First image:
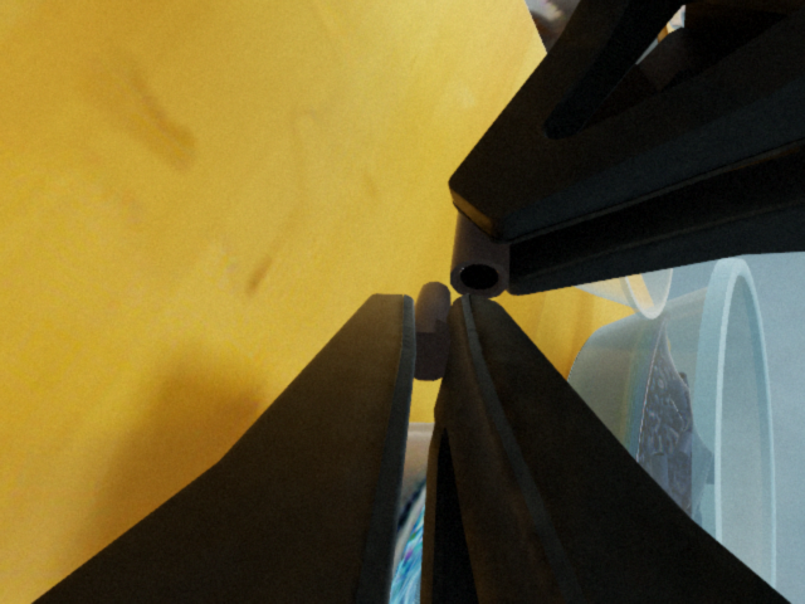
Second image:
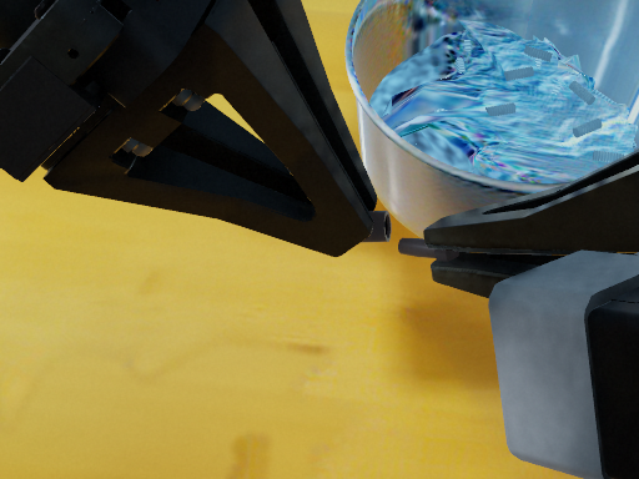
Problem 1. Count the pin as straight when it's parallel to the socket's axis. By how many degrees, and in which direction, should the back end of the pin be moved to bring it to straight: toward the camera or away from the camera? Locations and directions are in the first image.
23°, away from the camera
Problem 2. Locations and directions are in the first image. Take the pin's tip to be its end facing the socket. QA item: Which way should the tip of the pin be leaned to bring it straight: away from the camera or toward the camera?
The tip should be leaned 23° toward the camera.
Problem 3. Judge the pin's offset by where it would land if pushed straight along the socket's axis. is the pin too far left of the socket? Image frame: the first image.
yes
